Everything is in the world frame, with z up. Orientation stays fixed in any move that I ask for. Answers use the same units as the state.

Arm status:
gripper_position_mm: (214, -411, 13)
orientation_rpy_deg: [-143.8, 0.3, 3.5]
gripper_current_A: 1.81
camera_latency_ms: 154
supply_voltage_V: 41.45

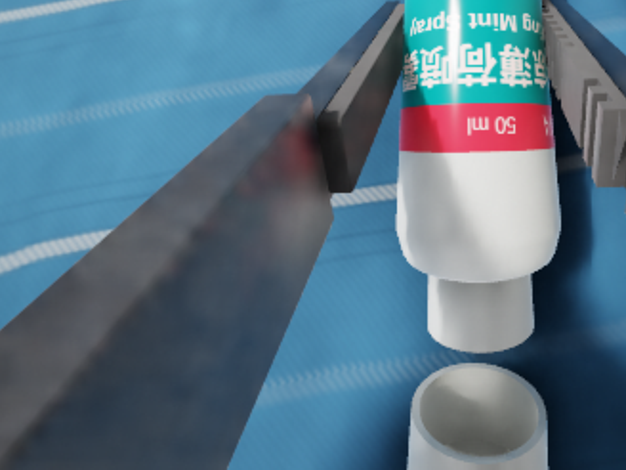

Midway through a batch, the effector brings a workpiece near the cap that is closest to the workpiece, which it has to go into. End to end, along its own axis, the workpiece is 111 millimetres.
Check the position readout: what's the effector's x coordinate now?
214 mm

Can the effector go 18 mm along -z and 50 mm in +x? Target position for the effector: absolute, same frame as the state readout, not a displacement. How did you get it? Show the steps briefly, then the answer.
Now at (214, -411, 13)
Move by (50, 0, -18)
x: 214 + 50 = 264
y: -411 + 0 = -411
z: 13 - 18 = -5
Final answer: (264, -411, -5)
